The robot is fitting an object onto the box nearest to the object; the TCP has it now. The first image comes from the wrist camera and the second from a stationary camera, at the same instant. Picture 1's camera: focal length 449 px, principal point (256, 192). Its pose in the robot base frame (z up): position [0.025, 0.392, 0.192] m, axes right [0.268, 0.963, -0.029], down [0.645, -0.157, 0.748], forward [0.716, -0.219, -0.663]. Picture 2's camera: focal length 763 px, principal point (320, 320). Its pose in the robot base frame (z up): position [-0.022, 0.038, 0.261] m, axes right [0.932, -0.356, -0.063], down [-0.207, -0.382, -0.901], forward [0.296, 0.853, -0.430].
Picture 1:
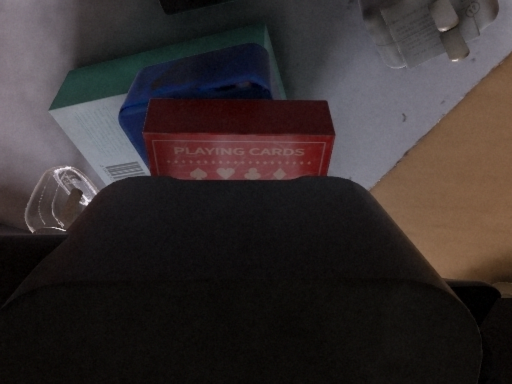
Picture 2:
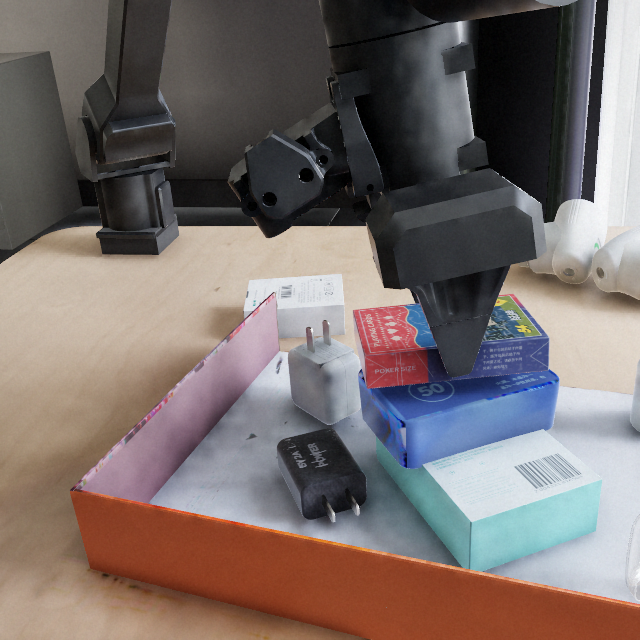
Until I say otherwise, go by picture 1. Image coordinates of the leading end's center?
(238, 189)
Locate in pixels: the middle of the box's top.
(225, 181)
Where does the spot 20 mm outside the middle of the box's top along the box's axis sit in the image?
(221, 218)
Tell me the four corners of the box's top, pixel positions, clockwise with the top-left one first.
(108, 112), (265, 77), (313, 233), (198, 249)
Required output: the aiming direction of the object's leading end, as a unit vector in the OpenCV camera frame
[-0.03, -0.74, 0.67]
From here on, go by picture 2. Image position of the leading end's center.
(445, 354)
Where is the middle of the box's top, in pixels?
(456, 373)
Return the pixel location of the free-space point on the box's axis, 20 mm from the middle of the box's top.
(457, 338)
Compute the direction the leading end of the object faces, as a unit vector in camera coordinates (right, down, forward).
[0.08, 0.92, 0.38]
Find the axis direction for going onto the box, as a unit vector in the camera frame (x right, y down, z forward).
[0.06, 0.90, 0.43]
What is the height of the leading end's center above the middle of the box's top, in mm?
8.2 mm
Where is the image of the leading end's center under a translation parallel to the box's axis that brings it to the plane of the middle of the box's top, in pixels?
(445, 368)
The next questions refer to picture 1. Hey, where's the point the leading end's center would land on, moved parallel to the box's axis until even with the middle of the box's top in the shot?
(239, 174)
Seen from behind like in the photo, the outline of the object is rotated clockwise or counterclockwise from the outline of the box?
clockwise
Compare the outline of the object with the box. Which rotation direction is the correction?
Counterclockwise
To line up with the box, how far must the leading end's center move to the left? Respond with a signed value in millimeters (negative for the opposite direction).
5.9
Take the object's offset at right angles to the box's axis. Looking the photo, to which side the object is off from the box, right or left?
Right
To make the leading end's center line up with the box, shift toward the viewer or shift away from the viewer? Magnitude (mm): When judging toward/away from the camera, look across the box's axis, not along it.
Away, 5.0 mm
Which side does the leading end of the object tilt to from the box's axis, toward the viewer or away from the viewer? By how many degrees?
Away, 1°
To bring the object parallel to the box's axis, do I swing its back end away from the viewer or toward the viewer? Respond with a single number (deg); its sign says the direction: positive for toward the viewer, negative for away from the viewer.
-1
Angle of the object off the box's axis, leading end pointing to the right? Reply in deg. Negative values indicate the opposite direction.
-3
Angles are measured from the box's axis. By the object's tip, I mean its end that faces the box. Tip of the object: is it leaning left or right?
Left.
